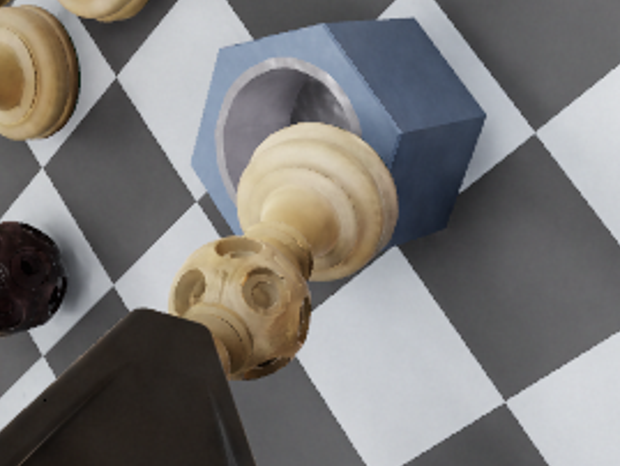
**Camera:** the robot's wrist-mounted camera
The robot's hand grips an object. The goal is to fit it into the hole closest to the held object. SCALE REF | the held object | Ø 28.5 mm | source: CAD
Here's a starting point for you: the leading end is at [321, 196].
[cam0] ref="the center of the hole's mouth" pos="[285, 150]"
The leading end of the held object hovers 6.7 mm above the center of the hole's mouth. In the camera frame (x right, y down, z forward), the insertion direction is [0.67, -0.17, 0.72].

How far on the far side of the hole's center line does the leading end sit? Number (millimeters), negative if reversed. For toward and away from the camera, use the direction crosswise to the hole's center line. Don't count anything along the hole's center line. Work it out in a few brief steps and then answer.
Leading end at [321, 196], hole at [285, 150]
Gap along the axis ≈ 6.7 mm
Pushed straight in, it lands at [342, 190]
Its miss has a component of 45.9 px nearer to the camera
Scale that way ≈ 4.38 px/mm
Offset = 45.9 / 4.38 = 10.5 mm
=> -10.5
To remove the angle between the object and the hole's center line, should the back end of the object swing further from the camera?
Yes
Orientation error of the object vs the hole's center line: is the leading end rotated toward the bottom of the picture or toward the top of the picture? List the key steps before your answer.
Leading end at [321, 196]
50 mm back along its center line: [214, 332]
If it were straight, that would be at [131, 246]
The difference has a component of 100.1 px toward the bottom of the picture
At about 6.8 px/mm, that's 100.1 / 6.8 = 14.7 mm
Its back end leans asin(14.7 / 50) = 17° that way, so its leading end points toward the top of the picture
=> Up
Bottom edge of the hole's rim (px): [304, 230]
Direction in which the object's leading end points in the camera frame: [0.43, -0.42, 0.80]
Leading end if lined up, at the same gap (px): [264, 154]
